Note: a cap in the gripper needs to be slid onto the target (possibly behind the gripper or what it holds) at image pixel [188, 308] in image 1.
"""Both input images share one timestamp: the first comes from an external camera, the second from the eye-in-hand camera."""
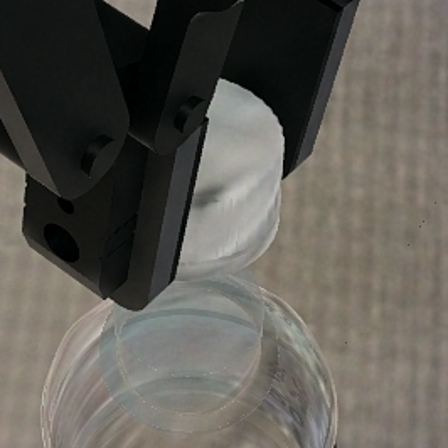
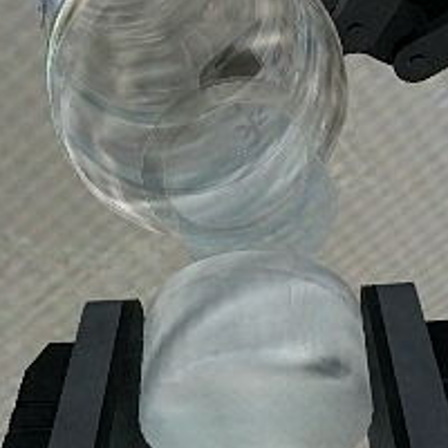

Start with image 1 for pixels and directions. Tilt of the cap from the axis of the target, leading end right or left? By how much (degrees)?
left, 1°
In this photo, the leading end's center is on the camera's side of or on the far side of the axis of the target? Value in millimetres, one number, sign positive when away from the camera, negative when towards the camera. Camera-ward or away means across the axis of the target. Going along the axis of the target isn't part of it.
8.4
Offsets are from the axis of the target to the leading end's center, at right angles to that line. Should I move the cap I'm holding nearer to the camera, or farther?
I should move it nearer.
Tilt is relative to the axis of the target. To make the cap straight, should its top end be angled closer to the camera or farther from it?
It should be angled closer to the camera.
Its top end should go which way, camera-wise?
Toward the camera.
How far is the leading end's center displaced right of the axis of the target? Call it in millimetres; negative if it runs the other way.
-1.1
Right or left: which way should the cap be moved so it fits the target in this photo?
right
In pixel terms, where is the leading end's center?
(181, 210)
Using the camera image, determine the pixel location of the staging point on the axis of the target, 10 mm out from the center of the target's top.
(188, 279)
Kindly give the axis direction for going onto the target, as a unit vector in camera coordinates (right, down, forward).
[-0.04, 0.48, 0.88]
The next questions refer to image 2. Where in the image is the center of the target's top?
(260, 219)
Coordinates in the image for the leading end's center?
(254, 328)
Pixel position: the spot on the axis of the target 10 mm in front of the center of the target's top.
(278, 256)
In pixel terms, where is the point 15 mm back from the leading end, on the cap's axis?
(258, 418)
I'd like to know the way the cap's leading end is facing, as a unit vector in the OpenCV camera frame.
[-0.05, -0.72, 0.70]
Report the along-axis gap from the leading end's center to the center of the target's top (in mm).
17.2 mm
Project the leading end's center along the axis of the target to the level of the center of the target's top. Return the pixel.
(227, 259)
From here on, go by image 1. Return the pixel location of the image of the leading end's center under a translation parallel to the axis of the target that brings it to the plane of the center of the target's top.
(181, 263)
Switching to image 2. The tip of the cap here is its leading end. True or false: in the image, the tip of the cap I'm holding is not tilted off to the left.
True
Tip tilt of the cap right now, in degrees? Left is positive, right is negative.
-14°
